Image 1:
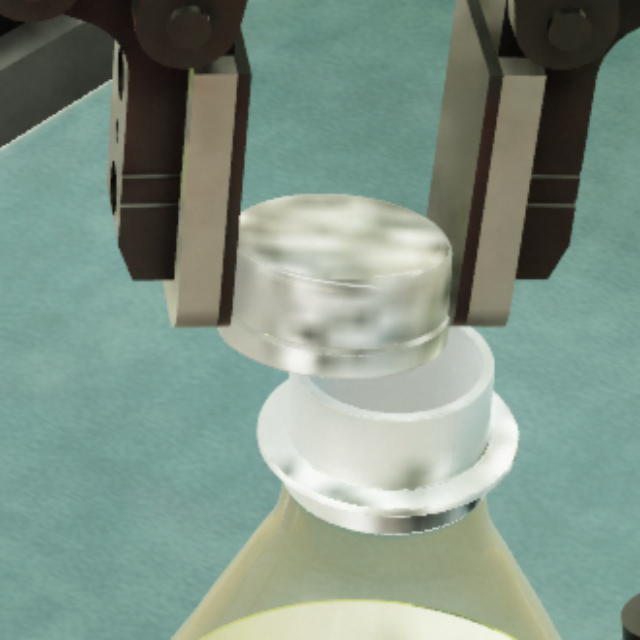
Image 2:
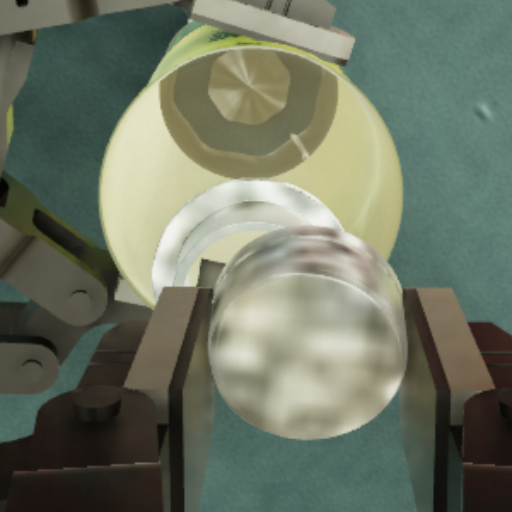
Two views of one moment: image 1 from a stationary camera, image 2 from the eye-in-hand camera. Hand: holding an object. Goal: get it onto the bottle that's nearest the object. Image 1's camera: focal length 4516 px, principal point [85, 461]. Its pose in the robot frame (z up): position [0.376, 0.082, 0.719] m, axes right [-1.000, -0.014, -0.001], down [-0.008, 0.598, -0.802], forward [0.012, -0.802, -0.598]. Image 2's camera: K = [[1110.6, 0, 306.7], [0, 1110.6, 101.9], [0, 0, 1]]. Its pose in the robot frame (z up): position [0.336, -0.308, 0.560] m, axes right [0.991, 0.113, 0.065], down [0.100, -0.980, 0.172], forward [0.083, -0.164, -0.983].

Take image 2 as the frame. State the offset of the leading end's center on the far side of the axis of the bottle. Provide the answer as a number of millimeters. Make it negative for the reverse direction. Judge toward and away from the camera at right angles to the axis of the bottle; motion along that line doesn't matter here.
0.8
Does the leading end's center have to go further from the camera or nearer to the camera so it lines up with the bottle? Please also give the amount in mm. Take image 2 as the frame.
Nearer, 0.8 mm
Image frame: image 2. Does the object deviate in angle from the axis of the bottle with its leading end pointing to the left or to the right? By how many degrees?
Right, 5°
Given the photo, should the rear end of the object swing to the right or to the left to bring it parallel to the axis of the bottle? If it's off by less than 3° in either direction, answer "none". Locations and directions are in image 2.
Right
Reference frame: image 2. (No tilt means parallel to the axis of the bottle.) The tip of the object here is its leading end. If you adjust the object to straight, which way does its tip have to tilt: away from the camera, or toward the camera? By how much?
Away from the camera, 9 degrees
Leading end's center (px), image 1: [331, 329]
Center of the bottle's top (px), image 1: [392, 358]
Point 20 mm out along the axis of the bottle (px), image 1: [399, 220]
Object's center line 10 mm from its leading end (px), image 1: [338, 253]
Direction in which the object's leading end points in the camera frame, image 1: [-0.05, 0.89, 0.45]
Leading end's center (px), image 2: [307, 311]
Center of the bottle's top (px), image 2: [254, 301]
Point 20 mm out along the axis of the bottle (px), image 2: [257, 354]
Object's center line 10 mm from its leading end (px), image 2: [307, 349]
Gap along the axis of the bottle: 4.8 mm
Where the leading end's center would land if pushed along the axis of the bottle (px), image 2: [305, 300]
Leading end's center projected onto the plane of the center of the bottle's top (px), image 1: [330, 362]
